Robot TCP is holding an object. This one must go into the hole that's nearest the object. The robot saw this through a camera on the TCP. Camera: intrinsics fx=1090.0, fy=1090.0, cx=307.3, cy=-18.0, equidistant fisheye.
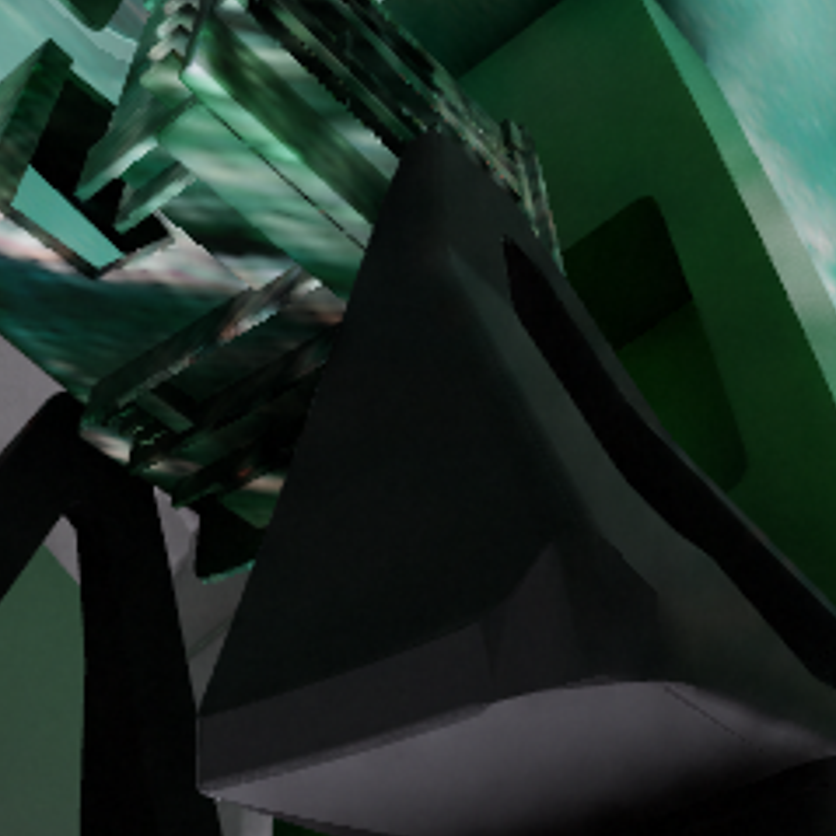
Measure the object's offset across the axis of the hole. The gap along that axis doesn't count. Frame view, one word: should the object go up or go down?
up
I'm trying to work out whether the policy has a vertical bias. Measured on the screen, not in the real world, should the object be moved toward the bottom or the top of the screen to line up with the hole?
Top
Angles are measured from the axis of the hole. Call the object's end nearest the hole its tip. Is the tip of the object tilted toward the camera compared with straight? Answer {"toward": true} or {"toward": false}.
{"toward": false}
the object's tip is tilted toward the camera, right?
no
